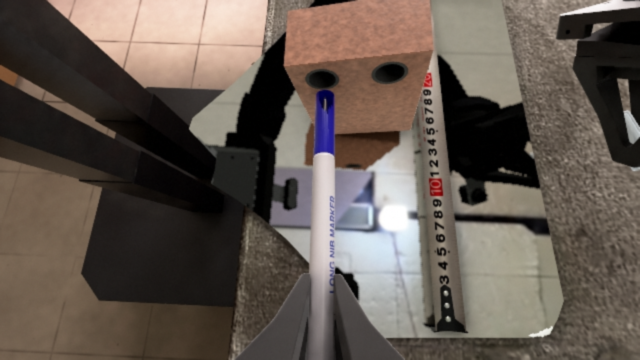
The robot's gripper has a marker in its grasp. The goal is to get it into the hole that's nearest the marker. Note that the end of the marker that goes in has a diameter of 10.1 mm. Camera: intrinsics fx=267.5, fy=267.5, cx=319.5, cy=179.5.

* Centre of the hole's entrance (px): (322, 79)
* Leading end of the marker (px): (325, 96)
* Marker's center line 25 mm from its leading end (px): (324, 134)
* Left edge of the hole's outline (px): (308, 79)
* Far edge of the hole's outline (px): (322, 87)
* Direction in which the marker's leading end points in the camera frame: [0.02, -0.91, 0.42]
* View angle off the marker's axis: 47.9°
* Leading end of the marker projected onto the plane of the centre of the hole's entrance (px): (325, 77)
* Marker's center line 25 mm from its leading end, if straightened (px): (323, 138)
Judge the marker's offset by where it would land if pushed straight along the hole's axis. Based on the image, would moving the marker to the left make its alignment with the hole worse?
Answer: No
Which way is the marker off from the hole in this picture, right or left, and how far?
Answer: Right, 1.9 mm
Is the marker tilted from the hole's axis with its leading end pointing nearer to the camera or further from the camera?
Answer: Further
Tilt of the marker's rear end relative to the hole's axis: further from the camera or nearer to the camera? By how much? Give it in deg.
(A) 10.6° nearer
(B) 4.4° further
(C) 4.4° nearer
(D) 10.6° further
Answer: A
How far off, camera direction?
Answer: 2.1 mm too close to the camera.
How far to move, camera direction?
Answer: 2.1 mm away from the camera.
